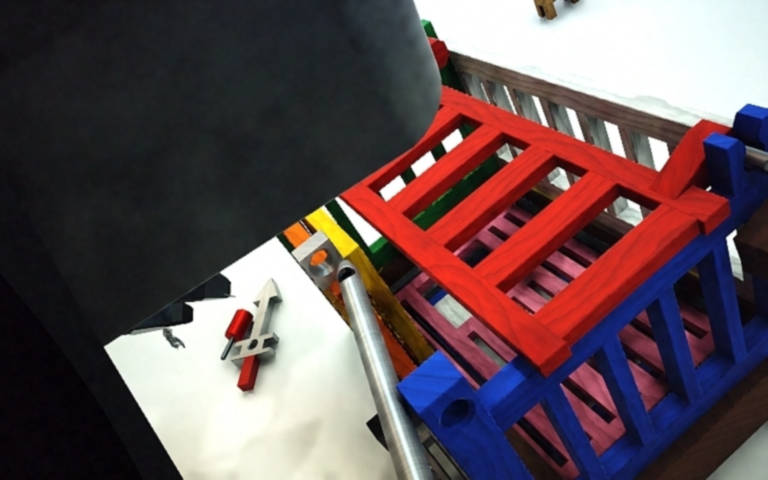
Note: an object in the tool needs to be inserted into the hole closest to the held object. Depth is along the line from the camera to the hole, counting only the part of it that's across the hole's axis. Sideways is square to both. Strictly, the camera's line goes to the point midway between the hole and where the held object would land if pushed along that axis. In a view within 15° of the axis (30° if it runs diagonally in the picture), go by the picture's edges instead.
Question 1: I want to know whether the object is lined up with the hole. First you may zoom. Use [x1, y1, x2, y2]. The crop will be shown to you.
[260, 200, 370, 310]
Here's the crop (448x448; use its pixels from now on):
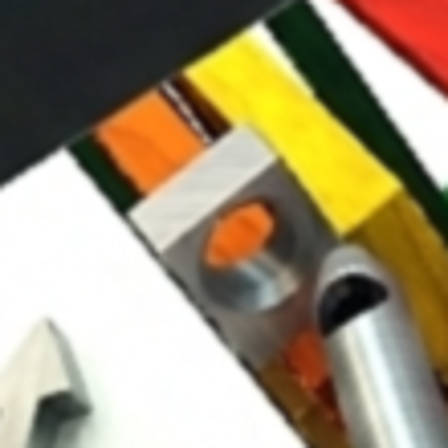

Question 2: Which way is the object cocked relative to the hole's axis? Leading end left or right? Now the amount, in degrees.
Right, 14 degrees

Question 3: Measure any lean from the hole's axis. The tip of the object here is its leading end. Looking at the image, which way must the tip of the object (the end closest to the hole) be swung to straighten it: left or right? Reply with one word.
left

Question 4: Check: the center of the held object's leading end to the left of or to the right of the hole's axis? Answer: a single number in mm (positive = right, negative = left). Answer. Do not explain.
+5.1

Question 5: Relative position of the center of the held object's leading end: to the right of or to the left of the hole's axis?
Right
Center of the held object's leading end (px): (346, 266)
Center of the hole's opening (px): (257, 254)
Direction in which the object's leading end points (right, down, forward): [-0.23, -0.50, 0.83]
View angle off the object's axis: 34 degrees
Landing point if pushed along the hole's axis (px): (297, 213)
